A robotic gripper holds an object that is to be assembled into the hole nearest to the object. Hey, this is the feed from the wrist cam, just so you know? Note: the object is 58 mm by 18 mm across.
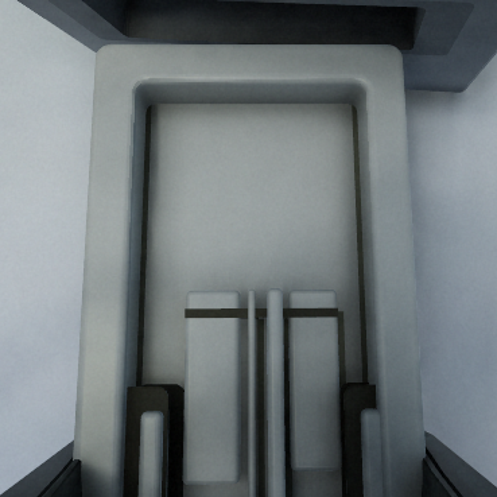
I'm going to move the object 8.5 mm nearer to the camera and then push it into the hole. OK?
No. Swing the object's back end 4.9 degrees to the left and 15.3 degrees further from the camera, pivoting on its leading end. Roll it 9.4 degrees anticlockwise, as seen from its back end. Then make that move, and push it straight in.
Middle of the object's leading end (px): (250, 67)
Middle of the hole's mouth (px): (253, 24)
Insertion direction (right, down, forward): [0.10, -0.99, -0.09]
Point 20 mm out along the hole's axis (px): (243, 132)
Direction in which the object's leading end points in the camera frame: [-0.01, -0.98, 0.17]
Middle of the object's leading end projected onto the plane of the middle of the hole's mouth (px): (253, 40)
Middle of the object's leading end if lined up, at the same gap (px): (250, 54)
